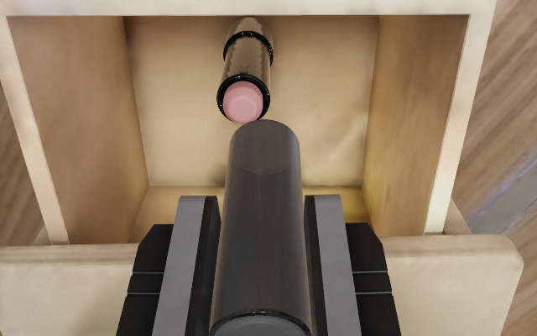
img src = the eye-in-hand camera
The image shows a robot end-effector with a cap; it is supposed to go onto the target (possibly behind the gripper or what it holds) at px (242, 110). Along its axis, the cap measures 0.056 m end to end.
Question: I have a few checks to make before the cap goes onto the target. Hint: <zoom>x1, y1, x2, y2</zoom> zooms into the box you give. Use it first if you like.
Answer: <zoom>180, 60, 360, 240</zoom>
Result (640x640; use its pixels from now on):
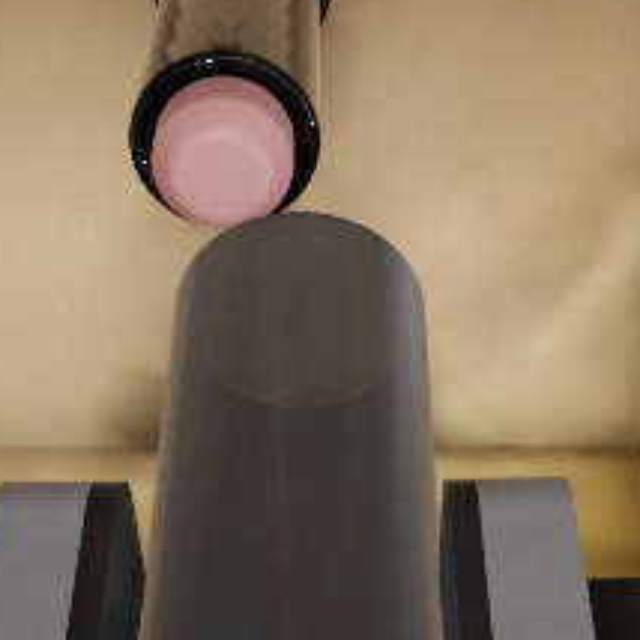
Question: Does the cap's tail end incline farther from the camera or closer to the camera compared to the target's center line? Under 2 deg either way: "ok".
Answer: farther
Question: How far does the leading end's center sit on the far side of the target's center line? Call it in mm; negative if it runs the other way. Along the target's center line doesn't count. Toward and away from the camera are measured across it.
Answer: 4.5
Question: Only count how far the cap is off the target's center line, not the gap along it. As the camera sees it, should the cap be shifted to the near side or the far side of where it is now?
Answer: the near side
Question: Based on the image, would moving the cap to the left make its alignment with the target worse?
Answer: No
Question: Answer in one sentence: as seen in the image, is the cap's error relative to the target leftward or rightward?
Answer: Its error is rightward.
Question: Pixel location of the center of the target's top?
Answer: (220, 179)
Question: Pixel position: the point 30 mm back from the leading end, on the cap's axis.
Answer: (292, 609)
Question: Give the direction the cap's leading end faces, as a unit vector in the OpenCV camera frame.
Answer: [0.01, -0.63, 0.78]
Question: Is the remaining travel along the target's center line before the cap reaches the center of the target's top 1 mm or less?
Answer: no
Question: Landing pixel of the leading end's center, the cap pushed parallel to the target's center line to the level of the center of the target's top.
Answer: (299, 232)
